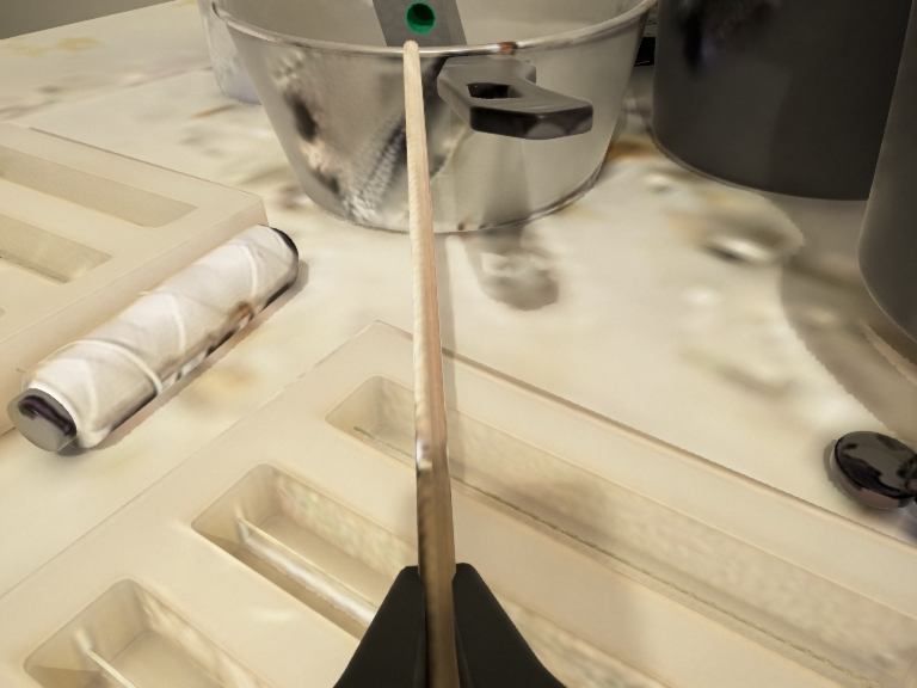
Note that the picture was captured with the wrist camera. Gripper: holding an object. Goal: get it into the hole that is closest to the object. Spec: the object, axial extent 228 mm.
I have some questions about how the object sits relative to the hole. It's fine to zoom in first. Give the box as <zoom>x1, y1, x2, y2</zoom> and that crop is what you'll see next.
<zoom>380, 0, 500, 120</zoom>
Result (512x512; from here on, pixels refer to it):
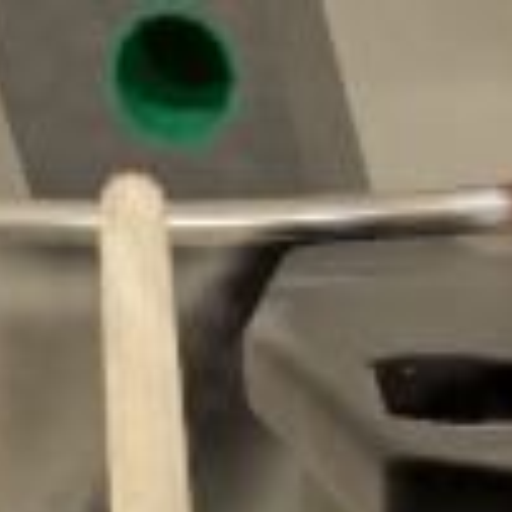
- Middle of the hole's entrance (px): [173, 77]
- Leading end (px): [132, 203]
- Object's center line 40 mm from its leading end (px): [142, 418]
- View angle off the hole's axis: 15°
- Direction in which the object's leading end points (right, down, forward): [-0.06, -0.65, 0.75]
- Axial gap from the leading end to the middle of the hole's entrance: 58 mm
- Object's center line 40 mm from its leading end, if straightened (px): [60, 375]
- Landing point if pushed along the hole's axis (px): [209, 20]

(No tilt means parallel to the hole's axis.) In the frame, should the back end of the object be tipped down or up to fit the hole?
up

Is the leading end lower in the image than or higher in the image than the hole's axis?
Higher

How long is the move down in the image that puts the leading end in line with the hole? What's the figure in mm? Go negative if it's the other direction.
5
